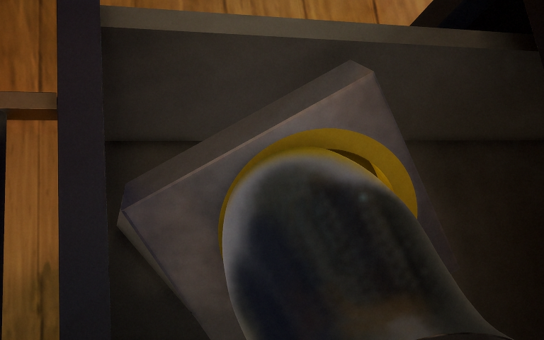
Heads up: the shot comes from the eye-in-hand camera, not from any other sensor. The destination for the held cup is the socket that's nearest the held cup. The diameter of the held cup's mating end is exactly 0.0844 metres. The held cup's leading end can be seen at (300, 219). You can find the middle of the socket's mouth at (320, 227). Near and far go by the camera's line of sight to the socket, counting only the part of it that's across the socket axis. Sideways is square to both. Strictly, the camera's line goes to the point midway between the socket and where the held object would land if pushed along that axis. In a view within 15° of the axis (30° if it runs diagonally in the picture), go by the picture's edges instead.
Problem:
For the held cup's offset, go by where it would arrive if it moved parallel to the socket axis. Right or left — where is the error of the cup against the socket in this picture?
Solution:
Left
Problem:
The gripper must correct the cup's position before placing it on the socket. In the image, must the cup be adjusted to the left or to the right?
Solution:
To the right
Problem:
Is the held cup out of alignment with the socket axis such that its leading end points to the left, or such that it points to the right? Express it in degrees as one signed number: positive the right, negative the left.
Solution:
0
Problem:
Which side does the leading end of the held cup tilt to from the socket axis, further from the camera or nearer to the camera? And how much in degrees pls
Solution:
1° further
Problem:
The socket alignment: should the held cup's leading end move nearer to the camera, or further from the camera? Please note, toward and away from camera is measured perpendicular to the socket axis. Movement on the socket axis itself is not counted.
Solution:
Further
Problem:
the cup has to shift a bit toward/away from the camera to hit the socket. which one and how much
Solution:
away, 10.7 mm
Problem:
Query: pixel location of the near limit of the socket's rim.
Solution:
(282, 161)
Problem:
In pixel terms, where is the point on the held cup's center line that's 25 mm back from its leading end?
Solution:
(312, 241)
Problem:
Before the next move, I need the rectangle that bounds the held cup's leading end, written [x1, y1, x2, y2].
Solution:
[224, 146, 374, 287]
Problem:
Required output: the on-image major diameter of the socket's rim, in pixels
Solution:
164
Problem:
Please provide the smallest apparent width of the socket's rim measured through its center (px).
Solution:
144
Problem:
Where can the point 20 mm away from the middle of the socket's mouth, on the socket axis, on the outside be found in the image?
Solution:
(331, 244)
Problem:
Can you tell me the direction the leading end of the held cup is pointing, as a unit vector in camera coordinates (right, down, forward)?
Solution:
[-0.17, -0.32, 0.93]
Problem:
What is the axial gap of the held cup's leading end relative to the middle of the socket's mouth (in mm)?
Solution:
1.9
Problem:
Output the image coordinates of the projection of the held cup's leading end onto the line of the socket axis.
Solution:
(321, 229)
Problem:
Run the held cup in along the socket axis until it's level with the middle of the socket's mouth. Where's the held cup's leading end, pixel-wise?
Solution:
(299, 218)
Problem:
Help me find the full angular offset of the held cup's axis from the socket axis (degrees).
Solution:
1
